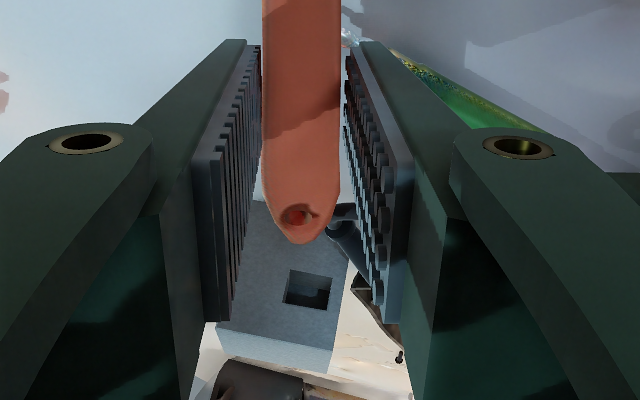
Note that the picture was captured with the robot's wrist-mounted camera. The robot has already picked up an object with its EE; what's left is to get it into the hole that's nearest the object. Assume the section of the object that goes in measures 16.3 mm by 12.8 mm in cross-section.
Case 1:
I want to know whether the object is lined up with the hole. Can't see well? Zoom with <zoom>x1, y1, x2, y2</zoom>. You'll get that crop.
<zoom>150, 80, 450, 380</zoom>
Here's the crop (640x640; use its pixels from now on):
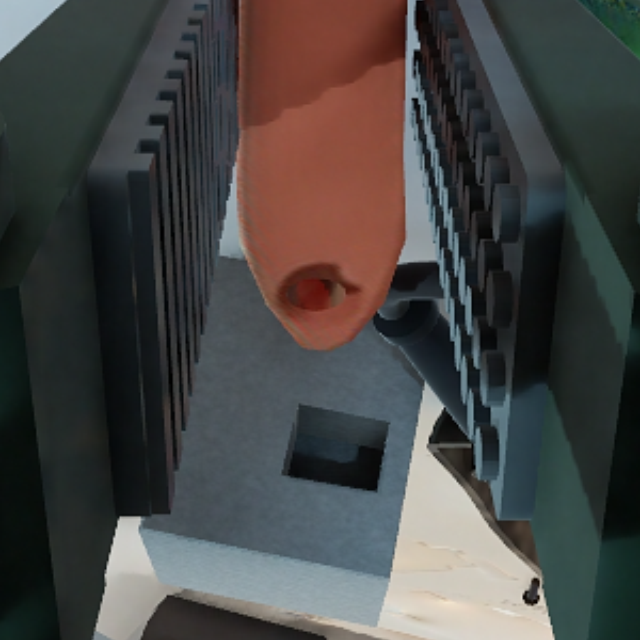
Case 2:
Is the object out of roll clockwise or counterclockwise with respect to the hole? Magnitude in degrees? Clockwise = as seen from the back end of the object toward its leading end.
Counterclockwise, 11.9°
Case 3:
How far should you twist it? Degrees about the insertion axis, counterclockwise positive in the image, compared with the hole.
-11.9
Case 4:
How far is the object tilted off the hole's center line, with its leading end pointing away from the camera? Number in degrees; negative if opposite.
-4.9
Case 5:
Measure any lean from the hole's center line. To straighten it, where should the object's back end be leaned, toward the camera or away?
It should be leaned toward the camera.
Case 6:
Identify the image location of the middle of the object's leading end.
[320, 313]
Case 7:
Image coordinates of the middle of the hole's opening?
[336, 447]
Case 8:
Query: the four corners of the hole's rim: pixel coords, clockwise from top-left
[297, 403], [390, 421], [376, 494], [280, 475]
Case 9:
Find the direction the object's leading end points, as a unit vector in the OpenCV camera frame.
[-0.07, 0.56, 0.83]
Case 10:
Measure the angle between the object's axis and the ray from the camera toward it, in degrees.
31.2°
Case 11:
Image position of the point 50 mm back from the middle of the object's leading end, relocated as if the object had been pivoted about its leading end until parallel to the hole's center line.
[330, 104]
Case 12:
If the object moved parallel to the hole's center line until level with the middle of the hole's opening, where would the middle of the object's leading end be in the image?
[314, 446]
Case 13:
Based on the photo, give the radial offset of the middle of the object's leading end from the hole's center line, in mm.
4 mm
